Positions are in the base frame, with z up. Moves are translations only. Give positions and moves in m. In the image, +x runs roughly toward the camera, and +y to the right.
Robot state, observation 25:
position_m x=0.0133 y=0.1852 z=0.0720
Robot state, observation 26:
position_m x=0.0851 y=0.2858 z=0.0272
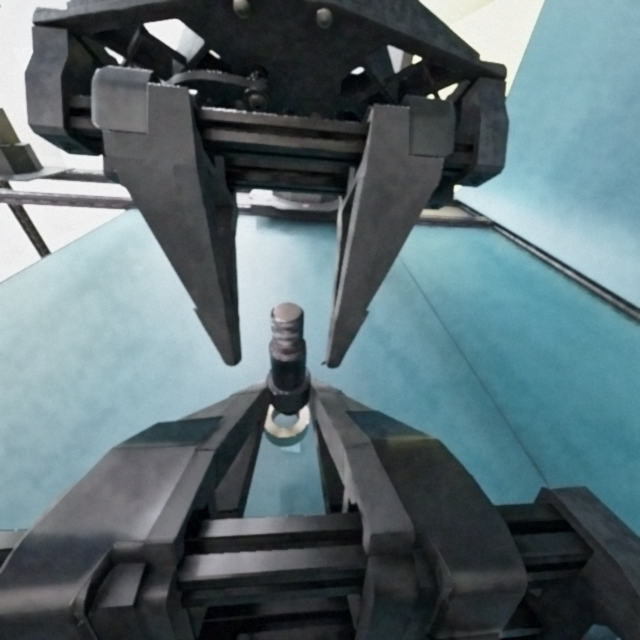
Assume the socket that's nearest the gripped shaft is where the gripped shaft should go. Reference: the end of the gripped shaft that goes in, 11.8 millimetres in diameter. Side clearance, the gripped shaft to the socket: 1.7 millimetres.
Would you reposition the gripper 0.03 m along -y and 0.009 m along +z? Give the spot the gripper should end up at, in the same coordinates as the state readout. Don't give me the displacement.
x=0.0851 y=0.2558 z=0.0362

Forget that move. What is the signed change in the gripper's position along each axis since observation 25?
x=0.0718 y=0.1006 z=-0.0448

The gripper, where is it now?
x=0.0851 y=0.2858 z=0.0272

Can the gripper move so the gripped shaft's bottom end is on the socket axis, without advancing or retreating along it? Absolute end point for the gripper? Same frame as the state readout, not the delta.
x=0.0852 y=0.2840 z=0.0272
